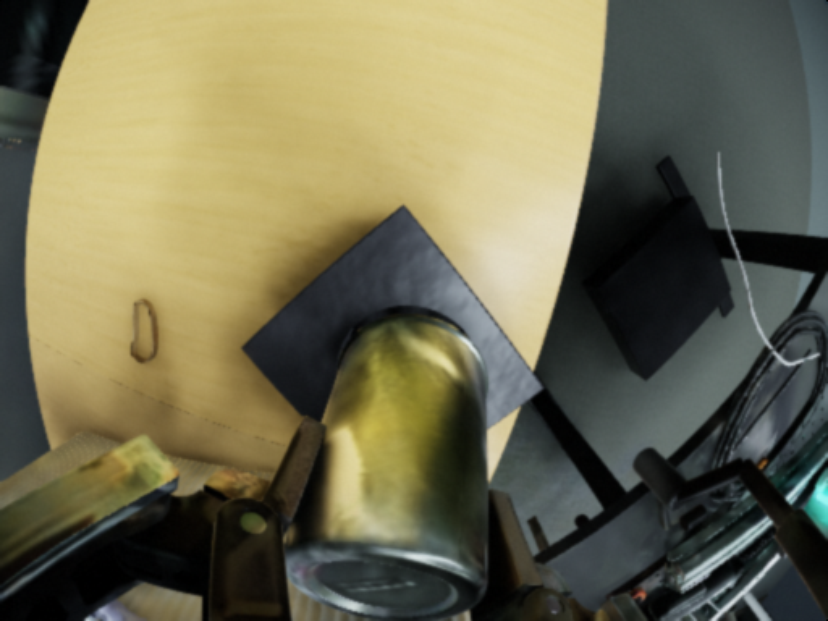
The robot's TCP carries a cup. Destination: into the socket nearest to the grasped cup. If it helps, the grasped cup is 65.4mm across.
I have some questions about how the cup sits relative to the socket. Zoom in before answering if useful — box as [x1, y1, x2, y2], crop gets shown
[230, 211, 640, 621]
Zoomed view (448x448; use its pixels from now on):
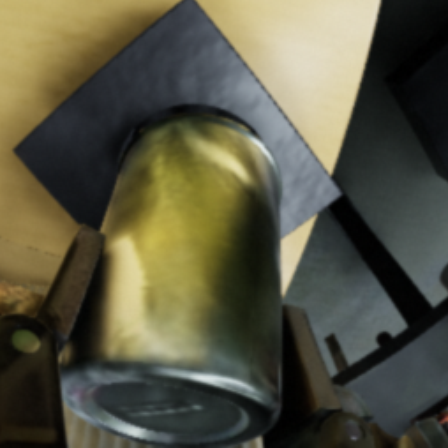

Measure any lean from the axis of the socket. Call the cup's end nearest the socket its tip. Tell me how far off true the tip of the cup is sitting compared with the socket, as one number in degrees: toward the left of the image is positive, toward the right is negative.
-4°

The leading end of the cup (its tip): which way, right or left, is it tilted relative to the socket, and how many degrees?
Right, 4°

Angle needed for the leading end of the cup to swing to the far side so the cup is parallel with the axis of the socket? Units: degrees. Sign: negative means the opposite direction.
10

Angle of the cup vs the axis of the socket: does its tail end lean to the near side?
No

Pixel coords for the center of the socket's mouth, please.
[195, 182]

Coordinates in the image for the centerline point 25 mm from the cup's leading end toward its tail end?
[193, 230]

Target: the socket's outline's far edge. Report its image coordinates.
[195, 250]

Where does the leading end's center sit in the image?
[199, 189]

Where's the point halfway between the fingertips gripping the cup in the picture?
[185, 290]

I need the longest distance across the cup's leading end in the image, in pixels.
165

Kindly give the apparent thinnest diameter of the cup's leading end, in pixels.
136

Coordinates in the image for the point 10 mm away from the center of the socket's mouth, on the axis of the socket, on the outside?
[195, 192]

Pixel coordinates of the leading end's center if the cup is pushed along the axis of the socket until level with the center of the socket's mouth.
[198, 181]

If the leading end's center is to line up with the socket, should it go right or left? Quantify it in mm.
1.5 mm left

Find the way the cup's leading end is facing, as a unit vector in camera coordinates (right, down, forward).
[0.07, -0.38, 0.92]
